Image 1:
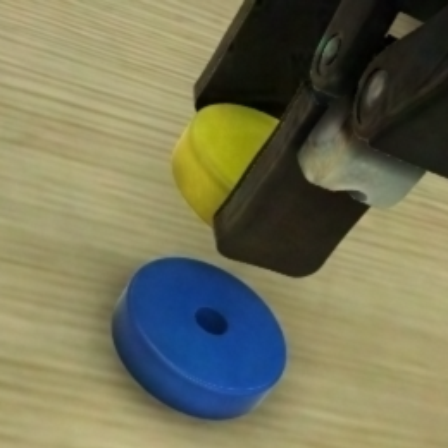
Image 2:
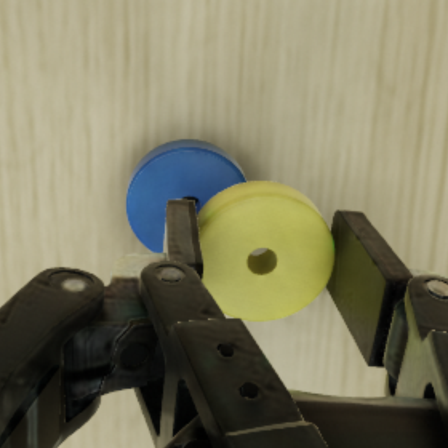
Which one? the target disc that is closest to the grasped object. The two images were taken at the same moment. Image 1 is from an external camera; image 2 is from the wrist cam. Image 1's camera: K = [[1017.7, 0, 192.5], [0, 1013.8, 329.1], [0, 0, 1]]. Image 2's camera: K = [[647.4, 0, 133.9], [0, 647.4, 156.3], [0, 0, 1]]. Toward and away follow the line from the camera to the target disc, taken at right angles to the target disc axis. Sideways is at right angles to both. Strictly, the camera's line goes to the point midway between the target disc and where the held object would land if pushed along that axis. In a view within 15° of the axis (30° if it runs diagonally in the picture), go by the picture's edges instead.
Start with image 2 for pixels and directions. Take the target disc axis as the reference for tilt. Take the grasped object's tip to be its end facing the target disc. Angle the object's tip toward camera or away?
away
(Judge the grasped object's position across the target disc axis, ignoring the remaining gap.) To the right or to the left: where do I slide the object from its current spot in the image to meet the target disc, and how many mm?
To the left, 16 mm
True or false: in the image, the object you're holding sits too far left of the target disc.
False
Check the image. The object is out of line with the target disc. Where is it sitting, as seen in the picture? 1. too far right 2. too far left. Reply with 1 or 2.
1
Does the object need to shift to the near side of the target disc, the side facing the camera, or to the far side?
near
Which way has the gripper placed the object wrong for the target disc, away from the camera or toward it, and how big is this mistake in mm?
Away from the camera, 6 mm.
